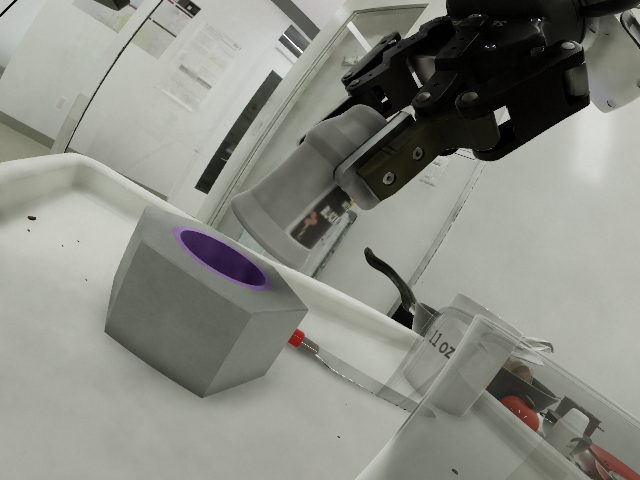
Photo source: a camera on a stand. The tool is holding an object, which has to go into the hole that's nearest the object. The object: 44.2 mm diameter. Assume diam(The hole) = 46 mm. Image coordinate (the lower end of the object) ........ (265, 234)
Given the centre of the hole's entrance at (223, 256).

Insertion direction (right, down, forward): [-0.54, 0.84, 0.06]
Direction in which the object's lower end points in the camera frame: [-0.72, 0.69, 0.10]
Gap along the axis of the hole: 19.8 mm
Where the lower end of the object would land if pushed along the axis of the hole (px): (243, 271)
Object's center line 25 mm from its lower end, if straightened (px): (295, 187)
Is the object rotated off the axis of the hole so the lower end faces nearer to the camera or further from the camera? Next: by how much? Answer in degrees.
Further, 5°
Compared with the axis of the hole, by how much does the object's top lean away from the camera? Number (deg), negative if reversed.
-5
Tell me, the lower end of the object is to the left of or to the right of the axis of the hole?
Right
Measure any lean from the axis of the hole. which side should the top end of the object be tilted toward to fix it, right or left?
left
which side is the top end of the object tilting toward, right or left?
right
